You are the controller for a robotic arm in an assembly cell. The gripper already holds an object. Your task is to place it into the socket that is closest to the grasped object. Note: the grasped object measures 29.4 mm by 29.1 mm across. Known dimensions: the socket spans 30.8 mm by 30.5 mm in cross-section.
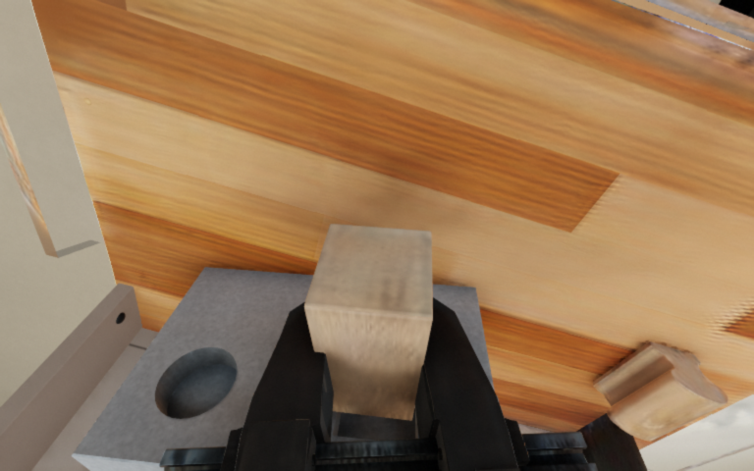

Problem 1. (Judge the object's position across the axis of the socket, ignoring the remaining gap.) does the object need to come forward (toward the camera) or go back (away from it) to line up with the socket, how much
forward, 2.0 mm
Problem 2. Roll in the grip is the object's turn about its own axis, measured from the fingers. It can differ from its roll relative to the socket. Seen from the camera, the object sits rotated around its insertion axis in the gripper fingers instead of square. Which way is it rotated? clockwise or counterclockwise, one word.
clockwise
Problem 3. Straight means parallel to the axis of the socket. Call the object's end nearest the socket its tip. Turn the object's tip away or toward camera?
toward
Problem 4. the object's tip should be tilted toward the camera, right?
yes
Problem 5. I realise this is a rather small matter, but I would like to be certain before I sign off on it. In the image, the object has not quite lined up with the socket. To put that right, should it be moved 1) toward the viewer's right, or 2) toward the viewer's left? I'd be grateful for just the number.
1
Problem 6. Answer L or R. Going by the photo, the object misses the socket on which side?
L
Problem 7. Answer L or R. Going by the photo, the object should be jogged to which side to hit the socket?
R
